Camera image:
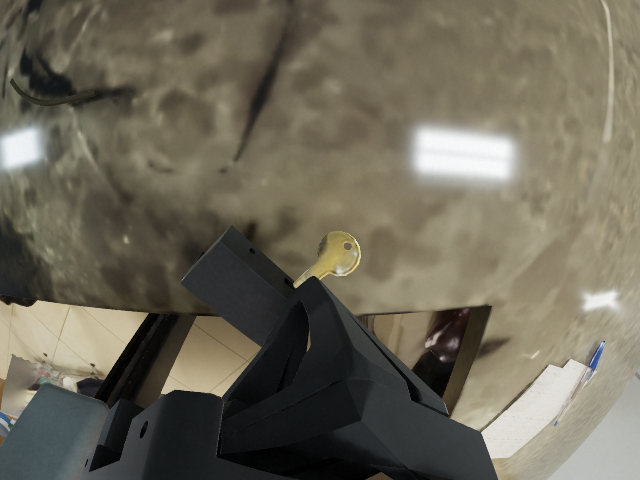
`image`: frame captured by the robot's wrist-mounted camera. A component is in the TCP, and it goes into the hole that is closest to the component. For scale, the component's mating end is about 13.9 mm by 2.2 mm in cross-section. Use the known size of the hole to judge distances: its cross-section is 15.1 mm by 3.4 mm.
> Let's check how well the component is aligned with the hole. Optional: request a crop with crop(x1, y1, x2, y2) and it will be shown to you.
crop(250, 200, 400, 350)
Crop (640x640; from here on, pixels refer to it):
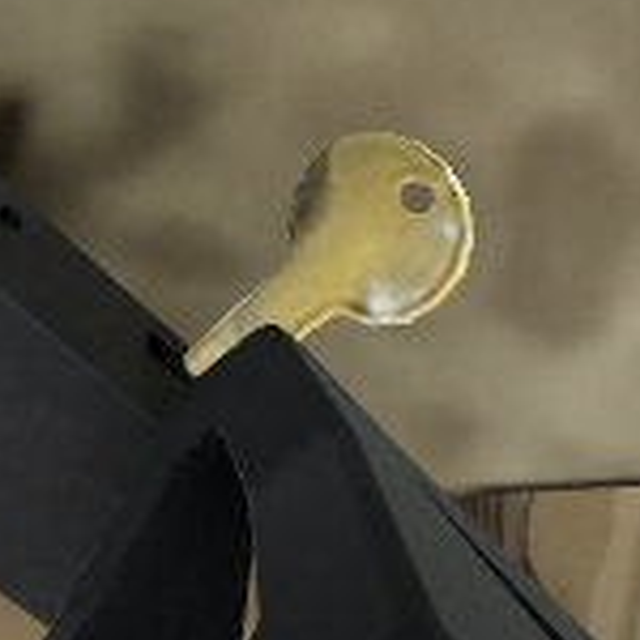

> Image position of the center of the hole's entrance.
[196, 381]

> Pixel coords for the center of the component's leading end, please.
[201, 382]

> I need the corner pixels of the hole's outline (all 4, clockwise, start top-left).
[149, 329], [246, 412], [241, 432], [143, 348]

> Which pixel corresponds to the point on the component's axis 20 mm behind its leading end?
[339, 263]

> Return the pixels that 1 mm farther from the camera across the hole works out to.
5.1

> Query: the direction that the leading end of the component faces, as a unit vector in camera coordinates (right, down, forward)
[-0.71, 0.65, 0.27]

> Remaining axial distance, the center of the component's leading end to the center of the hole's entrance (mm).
4 mm

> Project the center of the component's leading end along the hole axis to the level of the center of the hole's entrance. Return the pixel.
[175, 400]

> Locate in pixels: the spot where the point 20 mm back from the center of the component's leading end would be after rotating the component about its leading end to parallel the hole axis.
[341, 286]

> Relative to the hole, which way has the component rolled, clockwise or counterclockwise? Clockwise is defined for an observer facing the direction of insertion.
clockwise

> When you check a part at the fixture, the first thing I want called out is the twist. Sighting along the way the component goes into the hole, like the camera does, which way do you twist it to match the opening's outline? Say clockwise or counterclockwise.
counterclockwise

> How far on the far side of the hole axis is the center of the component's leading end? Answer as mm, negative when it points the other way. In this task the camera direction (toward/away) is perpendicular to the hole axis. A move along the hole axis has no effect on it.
-5

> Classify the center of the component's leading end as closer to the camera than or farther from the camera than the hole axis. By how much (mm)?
5 mm closer

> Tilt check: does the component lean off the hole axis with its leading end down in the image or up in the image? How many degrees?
5.8° down

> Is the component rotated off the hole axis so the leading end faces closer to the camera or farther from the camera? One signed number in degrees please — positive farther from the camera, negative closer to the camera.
-9.2

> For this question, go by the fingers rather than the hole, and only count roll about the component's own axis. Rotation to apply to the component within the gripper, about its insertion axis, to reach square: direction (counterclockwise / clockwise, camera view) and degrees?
counterclockwise, 25.8°

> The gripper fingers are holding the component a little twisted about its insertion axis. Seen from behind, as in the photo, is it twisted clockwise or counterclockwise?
Clockwise
